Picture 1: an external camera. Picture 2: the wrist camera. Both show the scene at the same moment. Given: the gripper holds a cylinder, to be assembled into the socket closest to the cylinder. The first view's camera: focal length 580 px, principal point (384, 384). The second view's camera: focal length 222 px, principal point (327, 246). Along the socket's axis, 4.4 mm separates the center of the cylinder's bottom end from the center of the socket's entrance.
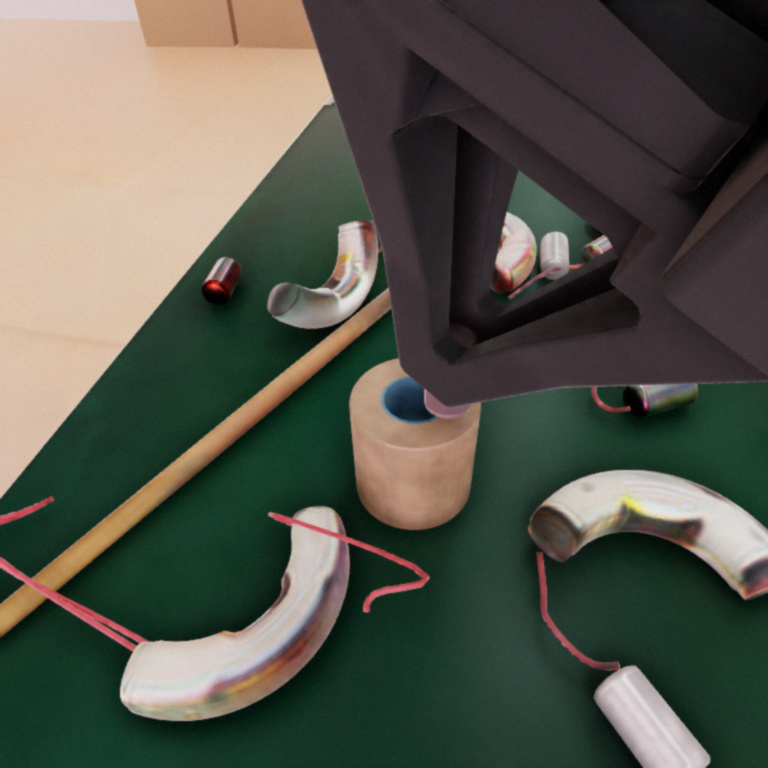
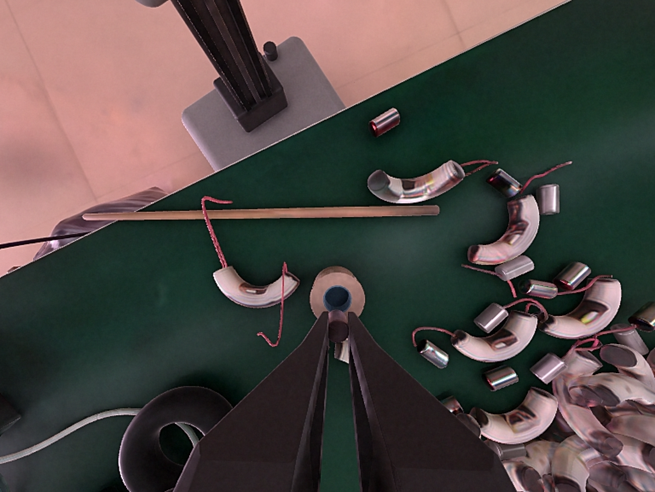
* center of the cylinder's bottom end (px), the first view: (448, 403)
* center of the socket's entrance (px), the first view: (414, 398)
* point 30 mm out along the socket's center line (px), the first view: (416, 294)
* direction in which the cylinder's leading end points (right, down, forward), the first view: [0.04, 0.74, 0.67]
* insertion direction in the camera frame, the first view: [0.02, 0.73, 0.68]
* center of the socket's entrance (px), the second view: (337, 299)
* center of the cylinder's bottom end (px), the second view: (336, 318)
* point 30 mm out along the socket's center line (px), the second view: (340, 317)
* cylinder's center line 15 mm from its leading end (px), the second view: (337, 328)
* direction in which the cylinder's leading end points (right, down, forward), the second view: [0.01, 0.01, 1.00]
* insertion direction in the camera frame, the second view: [0.00, -0.02, 1.00]
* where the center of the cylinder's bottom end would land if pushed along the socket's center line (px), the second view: (336, 316)
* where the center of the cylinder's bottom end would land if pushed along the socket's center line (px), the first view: (447, 417)
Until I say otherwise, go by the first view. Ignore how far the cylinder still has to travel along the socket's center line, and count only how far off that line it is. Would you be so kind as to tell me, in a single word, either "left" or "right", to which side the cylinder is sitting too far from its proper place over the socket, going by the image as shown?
right
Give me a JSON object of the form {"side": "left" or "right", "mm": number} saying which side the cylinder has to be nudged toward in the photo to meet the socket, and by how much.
{"side": "left", "mm": 8}
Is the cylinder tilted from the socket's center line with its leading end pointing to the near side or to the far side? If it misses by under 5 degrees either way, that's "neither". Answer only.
neither
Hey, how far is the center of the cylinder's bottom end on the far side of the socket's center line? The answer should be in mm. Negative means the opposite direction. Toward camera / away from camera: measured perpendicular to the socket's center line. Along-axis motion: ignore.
-6
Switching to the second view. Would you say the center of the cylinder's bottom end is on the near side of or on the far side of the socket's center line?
far side
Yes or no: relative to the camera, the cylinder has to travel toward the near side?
Yes
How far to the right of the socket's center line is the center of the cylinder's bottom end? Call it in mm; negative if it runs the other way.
-2
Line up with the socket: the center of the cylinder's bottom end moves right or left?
right
